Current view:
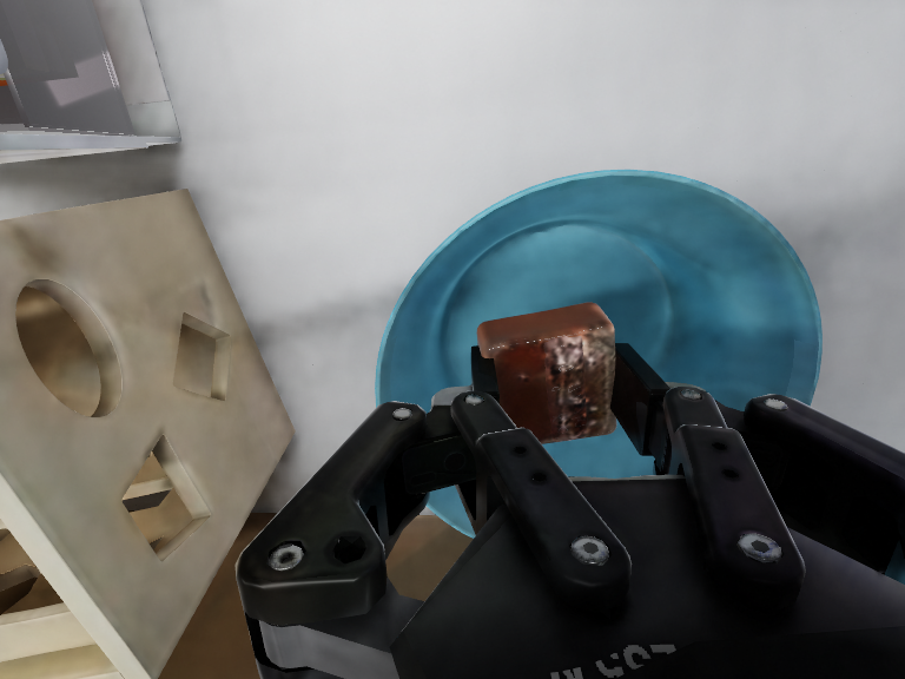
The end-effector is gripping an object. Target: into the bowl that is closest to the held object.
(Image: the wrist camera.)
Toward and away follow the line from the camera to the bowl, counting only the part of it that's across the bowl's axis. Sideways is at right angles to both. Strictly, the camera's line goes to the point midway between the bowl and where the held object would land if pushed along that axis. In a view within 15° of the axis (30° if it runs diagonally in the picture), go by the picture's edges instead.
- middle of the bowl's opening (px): [592, 398]
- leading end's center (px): [541, 367]
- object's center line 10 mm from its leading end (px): [545, 381]
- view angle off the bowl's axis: 33 deg
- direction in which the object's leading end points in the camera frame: [0.00, -0.43, 0.90]
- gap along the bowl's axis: 13.3 mm
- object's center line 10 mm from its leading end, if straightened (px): [545, 380]
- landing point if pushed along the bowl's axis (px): [535, 352]
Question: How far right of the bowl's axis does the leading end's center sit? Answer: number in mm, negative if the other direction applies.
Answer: -12.9
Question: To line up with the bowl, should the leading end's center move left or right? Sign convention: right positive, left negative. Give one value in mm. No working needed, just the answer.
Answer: 12.9
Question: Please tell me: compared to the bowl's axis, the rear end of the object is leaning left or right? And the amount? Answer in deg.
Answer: 1 deg left
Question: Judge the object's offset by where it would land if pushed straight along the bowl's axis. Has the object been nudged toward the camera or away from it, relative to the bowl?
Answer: Toward it
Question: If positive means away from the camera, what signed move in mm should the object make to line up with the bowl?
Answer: +29.0 mm
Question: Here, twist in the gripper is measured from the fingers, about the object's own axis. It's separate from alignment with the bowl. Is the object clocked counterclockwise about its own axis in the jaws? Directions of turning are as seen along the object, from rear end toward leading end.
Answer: yes
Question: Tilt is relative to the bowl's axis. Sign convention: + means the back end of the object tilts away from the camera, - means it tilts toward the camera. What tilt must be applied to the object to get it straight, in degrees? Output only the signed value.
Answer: -3
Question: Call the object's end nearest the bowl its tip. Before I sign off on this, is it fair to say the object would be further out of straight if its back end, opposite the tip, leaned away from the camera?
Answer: Yes
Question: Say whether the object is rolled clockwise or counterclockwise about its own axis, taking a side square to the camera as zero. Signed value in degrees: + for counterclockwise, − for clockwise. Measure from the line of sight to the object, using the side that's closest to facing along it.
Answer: -10
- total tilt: 3 deg
